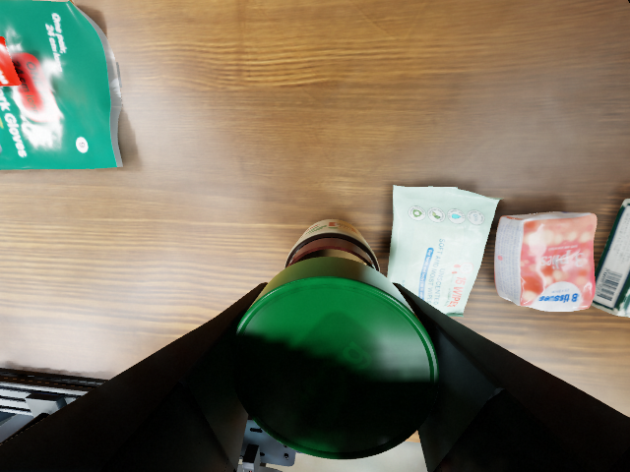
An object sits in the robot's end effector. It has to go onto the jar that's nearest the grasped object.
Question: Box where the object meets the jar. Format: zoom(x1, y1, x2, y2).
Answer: zoom(260, 200, 520, 460)
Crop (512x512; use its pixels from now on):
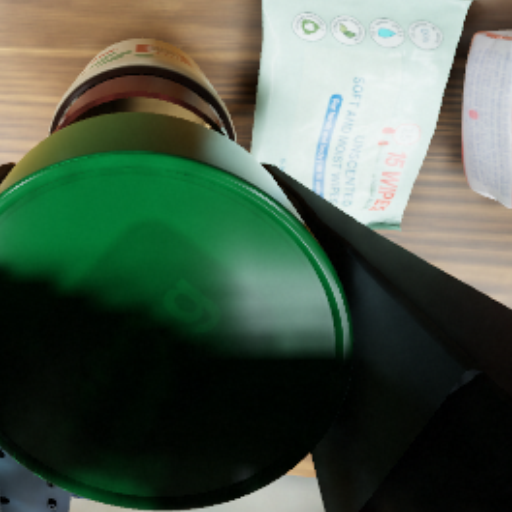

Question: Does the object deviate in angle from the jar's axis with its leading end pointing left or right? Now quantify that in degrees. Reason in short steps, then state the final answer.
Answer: Leading end at (137,262)
20 mm back along its center line: (135,345)
If it were straight, that would be at (134,353)
The difference has a component of 1.0 px right
At about 6.23 px/mm, that's 1.0 / 6.23 = 0.2 mm
Its rear end leans asin(0.2 / 20) = 1° that way, so its leading end points left
Answer: left, 1°

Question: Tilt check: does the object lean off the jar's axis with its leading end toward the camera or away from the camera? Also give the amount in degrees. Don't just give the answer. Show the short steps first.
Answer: Leading end at (137,262)
20 mm back along its center line: (135,345)
If it were straight, that would be at (134,353)
The difference has a component of 7.1 px toward the camera
At about 4.88 px/mm, that's 7.1 / 4.88 = 1.5 mm
Its rear end leans asin(1.5 / 20) = 4° that way, so its leading end points away from the camera
Answer: away, 4°
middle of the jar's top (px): (138,187)
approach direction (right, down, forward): [0.10, -0.23, 0.97]
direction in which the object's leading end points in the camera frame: [0.10, -0.16, 0.98]
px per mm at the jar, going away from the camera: 3.1
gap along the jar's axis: 29.5 mm
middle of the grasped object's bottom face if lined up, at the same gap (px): (134,261)
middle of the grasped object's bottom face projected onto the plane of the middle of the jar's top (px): (140,188)
